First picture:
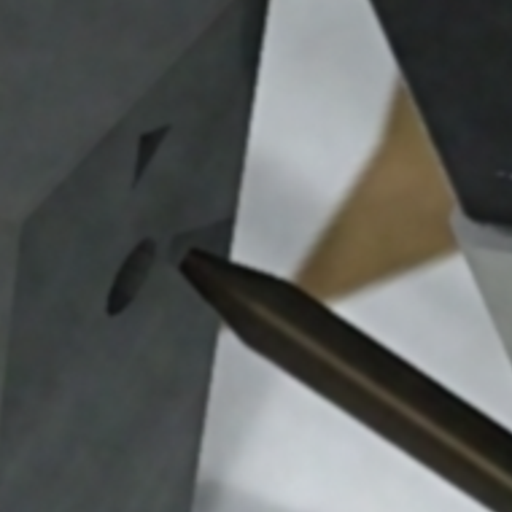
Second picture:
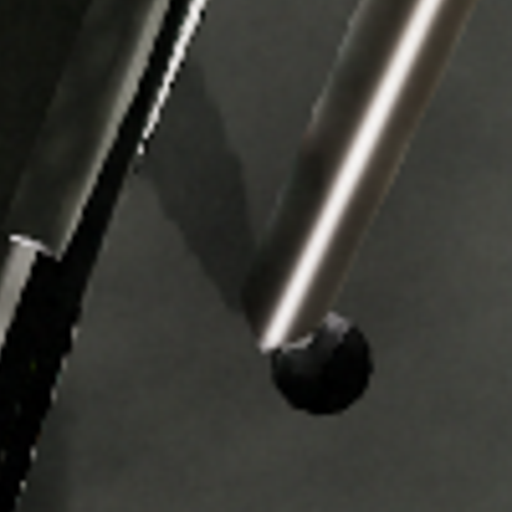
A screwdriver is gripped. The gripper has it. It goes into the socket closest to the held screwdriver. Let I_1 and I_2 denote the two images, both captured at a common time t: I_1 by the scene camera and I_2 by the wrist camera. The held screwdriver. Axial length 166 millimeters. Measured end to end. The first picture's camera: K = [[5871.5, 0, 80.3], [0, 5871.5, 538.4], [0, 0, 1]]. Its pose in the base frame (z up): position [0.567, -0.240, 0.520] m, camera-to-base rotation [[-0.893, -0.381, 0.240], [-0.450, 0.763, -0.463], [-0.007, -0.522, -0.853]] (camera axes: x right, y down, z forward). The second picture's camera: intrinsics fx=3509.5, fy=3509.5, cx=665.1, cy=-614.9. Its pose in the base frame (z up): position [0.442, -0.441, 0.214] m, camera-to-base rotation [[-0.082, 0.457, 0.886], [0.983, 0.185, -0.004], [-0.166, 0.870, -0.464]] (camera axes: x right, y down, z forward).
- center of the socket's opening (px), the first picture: (131, 276)
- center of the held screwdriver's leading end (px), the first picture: (185, 258)
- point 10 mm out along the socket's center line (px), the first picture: (247, 340)
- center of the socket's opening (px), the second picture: (321, 363)
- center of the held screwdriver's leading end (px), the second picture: (269, 335)
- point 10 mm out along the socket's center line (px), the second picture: (340, 333)
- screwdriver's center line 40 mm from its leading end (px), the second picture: (379, 84)
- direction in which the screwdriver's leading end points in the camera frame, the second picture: [-0.24, 0.56, 0.79]
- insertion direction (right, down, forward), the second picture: [-0.20, 0.43, 0.88]
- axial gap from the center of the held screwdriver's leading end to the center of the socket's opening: 2 mm
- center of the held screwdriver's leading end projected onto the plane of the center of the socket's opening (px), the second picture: (266, 341)
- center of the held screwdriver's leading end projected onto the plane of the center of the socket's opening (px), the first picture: (160, 244)
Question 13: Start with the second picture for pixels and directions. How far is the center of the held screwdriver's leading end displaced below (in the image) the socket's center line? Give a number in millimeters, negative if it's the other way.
-1
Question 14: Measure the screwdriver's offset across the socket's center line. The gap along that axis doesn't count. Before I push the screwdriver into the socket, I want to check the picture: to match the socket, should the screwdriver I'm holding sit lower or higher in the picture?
lower
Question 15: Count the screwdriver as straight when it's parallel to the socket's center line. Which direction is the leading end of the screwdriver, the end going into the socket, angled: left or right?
left
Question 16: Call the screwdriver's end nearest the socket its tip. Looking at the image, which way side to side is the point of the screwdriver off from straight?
Left
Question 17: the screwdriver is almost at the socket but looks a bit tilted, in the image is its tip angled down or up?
its tip is angled down.
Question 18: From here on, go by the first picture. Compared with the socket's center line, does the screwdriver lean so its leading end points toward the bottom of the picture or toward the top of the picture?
up
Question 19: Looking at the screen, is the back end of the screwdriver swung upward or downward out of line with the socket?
downward
